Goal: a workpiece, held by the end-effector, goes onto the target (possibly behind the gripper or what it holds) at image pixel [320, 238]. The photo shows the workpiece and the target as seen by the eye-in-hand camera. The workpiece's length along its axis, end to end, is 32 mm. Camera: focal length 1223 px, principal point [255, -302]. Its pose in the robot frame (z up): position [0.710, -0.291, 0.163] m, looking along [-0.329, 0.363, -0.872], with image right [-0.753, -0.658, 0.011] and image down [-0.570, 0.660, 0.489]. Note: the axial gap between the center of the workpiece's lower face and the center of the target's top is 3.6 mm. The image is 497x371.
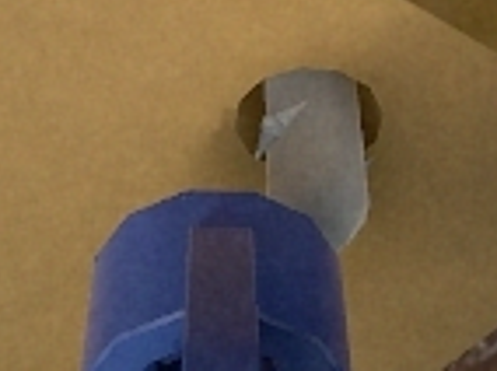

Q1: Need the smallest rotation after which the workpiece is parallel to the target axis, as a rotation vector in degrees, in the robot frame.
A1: [-4, -3, 0]
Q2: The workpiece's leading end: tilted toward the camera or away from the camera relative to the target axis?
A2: Away
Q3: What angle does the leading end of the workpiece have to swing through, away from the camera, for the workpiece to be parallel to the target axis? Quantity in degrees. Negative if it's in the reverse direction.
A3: -5.2
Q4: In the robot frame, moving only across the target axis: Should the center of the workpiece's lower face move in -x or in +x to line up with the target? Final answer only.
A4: -x
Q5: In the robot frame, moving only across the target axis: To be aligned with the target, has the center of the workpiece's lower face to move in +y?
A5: No
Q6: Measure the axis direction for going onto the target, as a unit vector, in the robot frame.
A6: [0.00, 0.00, -1.00]
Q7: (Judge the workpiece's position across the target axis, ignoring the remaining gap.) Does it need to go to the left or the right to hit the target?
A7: right
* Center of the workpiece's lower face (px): [217, 276]
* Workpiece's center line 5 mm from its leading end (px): [216, 327]
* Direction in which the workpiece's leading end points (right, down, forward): [-0.02, -0.41, 0.91]
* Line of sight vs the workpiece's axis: 49.4°
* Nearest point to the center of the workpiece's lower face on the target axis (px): [322, 274]
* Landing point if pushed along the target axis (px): [217, 240]
